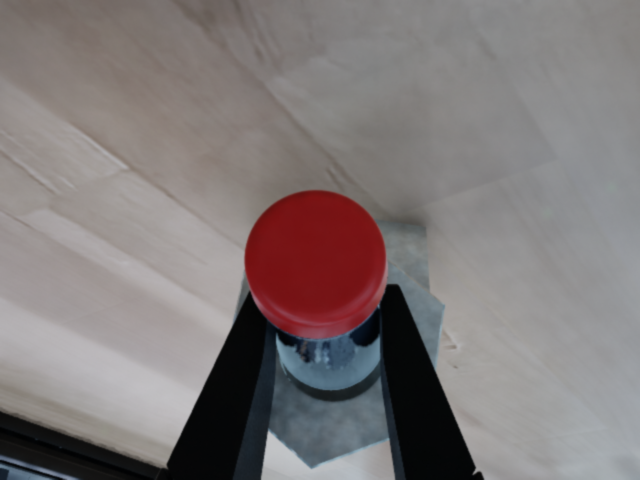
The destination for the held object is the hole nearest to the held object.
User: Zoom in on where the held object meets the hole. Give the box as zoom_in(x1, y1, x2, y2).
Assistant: zoom_in(190, 260, 410, 480)
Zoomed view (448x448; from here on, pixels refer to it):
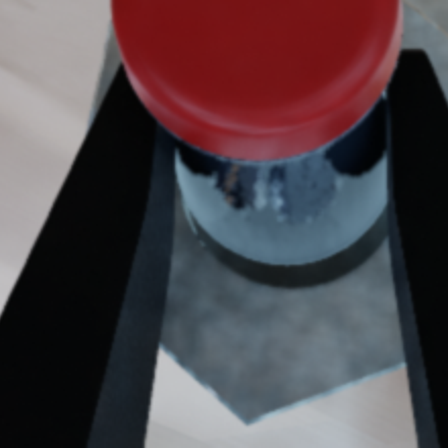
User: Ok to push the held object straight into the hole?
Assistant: Yes. It's lined up and straight, so slide it straight in.
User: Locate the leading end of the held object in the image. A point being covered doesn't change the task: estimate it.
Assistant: (286, 154)
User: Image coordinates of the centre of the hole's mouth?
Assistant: (291, 172)
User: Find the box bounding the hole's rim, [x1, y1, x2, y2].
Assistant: [179, 62, 404, 287]
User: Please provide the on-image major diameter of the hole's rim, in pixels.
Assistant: 227
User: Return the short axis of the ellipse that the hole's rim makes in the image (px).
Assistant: 225
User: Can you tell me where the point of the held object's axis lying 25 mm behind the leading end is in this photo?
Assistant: (277, 106)
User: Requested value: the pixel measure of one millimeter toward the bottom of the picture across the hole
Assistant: 9.0
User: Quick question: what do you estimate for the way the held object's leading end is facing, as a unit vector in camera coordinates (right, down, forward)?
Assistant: [0.05, 0.29, 0.96]
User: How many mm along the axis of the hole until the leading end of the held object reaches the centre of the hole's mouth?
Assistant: Unclear from nearly end-on: roughly 11 to 29 mm. A look from the side would settle it.
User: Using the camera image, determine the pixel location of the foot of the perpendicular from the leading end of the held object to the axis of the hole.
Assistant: (289, 153)
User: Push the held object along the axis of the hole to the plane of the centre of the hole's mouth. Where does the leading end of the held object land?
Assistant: (288, 173)
